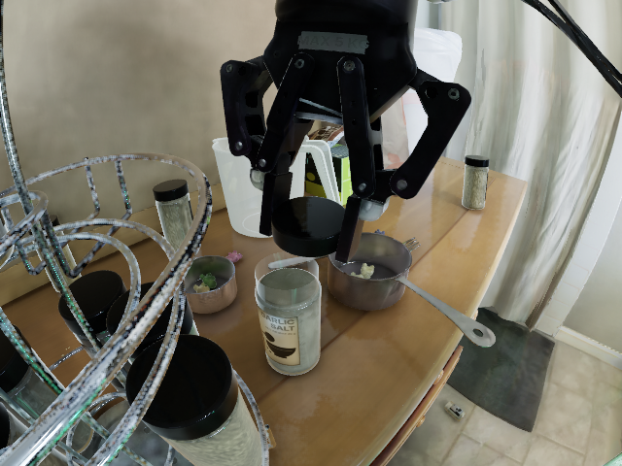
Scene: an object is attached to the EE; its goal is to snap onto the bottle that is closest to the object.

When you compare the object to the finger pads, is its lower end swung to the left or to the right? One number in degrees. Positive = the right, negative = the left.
1
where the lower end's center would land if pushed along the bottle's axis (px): (310, 279)
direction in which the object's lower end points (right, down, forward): [-0.01, 0.80, 0.60]

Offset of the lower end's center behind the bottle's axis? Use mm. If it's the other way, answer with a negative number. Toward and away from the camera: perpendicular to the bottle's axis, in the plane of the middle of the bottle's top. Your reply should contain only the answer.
4

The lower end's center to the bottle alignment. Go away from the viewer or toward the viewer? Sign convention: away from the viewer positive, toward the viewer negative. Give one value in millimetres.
-4
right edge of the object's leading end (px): (347, 231)
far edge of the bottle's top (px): (287, 267)
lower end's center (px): (310, 232)

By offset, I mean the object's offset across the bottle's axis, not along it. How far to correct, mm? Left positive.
15 mm

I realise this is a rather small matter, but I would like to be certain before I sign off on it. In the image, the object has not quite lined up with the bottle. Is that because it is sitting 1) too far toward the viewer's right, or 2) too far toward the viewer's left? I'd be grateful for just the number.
1
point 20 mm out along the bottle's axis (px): (285, 259)
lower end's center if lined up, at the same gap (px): (284, 237)

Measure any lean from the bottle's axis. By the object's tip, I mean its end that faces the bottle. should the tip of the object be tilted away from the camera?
no

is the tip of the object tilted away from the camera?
yes
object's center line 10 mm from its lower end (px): (310, 218)
